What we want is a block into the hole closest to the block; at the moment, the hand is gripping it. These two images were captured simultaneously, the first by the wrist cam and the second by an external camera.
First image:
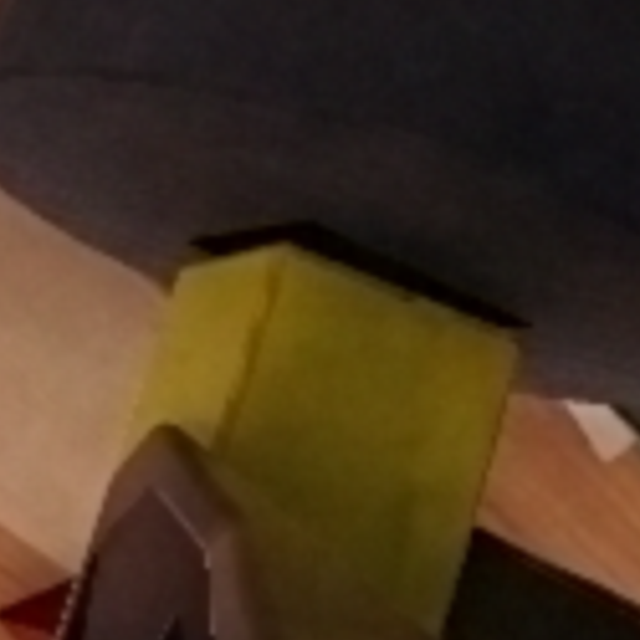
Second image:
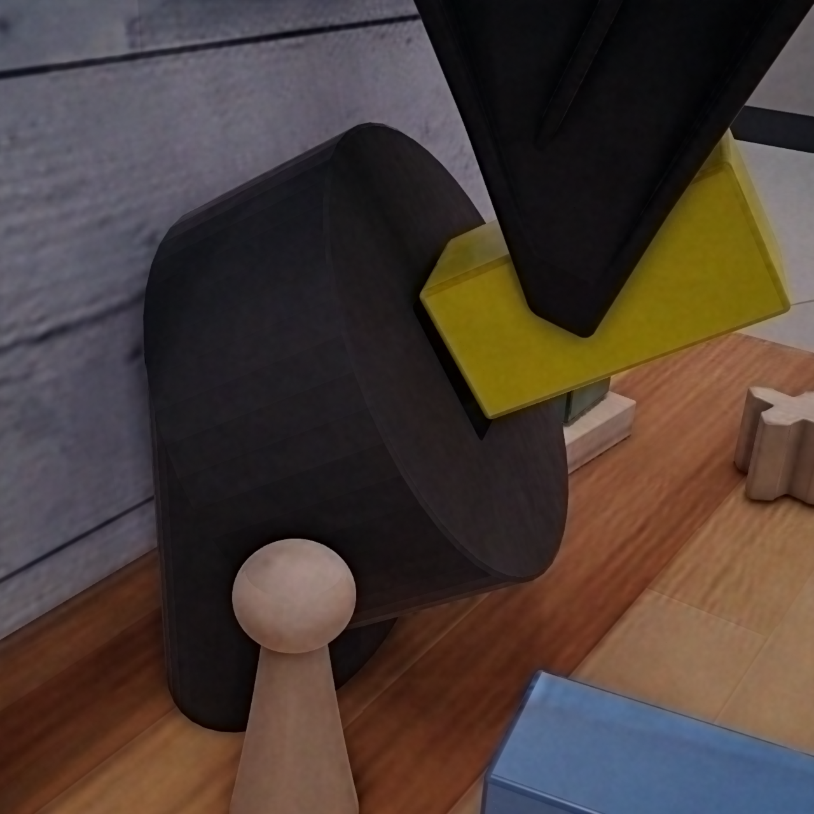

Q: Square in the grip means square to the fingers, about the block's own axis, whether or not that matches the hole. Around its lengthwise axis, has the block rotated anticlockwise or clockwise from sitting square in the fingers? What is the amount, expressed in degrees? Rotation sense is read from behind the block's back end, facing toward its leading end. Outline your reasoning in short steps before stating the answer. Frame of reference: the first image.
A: Across its leading end, its midline runs from (225, 250) to (453, 340)
Square in the fingers, that would run from (225, 250) to (452, 340)
So it's rolled about 1° anticlockwise
So: Anticlockwise, 1°
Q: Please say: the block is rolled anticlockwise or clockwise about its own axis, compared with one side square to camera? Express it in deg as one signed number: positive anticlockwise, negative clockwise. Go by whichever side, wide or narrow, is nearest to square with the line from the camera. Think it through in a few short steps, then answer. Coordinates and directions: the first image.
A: Across its leading end, its midline runs from (225, 250) to (453, 340)
Square to the camera, that would run from (216, 260) to (473, 335)
So it's rolled about 25° clockwise
So: -25
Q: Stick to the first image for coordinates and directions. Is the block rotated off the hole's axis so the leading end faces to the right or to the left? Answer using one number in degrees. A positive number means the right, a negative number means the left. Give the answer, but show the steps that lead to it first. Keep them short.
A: Leading end at (344, 298)
20 mm back along its center line: (290, 476)
If it were straight, that would be at (286, 475)
The difference has a component of 3.9 px to the right
At about 9.58 px/mm, that's 3.9 / 9.58 = 0.4 mm
Its back end leans asin(0.4 / 20) = 1° that way, so its leading end points to the left
So: -1
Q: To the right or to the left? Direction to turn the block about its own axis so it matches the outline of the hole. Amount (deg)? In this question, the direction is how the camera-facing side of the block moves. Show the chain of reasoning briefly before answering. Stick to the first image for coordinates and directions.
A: Across its leading end, its midline runs from (225, 250) to (453, 340)
Matched to the hole, that would run from (229, 249) to (447, 340)
So it's rolled about 5° to the left
So: Right, 5°
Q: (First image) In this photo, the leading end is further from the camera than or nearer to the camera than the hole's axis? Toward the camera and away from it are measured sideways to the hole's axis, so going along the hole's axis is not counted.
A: Nearer
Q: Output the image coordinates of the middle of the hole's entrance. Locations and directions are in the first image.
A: (352, 283)
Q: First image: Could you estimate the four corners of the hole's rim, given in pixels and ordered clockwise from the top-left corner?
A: (183, 240), (310, 219), (539, 327), (383, 329)
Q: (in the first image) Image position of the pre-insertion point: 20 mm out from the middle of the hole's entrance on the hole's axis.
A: (297, 452)
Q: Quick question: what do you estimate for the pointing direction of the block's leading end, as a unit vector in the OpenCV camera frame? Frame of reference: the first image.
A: [0.30, -0.89, 0.35]
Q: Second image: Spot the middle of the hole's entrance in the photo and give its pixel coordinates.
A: (465, 346)
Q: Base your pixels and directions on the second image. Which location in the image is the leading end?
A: (465, 328)
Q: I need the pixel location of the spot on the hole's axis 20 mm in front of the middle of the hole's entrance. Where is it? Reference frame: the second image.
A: (553, 312)
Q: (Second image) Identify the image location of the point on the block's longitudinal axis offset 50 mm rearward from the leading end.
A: (705, 231)
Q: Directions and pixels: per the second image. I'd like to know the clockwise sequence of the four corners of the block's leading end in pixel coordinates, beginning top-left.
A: (446, 239), (509, 356), (486, 423), (415, 295)
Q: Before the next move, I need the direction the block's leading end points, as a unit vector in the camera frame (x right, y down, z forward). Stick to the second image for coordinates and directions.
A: [-0.85, 0.32, 0.42]
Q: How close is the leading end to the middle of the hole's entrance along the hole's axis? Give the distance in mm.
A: 3.0 mm
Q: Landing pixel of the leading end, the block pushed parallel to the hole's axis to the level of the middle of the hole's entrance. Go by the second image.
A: (453, 333)
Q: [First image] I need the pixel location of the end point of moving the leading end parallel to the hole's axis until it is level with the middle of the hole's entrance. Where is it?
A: (352, 272)
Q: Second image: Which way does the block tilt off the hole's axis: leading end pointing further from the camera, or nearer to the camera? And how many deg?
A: Nearer, 1°
